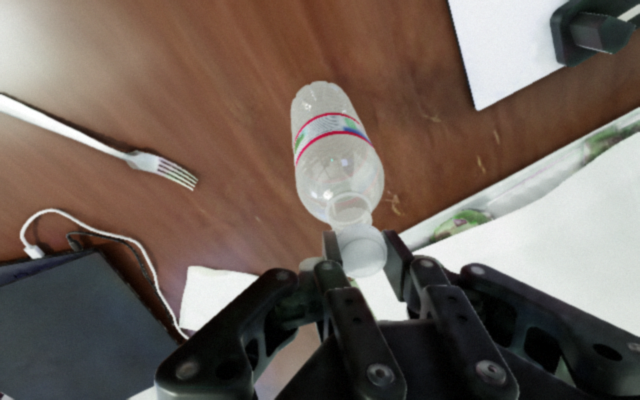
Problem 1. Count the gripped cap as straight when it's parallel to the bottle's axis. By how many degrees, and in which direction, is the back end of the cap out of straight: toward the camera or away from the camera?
14°, toward the camera

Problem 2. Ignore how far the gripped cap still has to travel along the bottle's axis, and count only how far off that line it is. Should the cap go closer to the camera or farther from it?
Closer

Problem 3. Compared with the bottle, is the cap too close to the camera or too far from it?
Too far

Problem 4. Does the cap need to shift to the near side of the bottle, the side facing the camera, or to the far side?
near
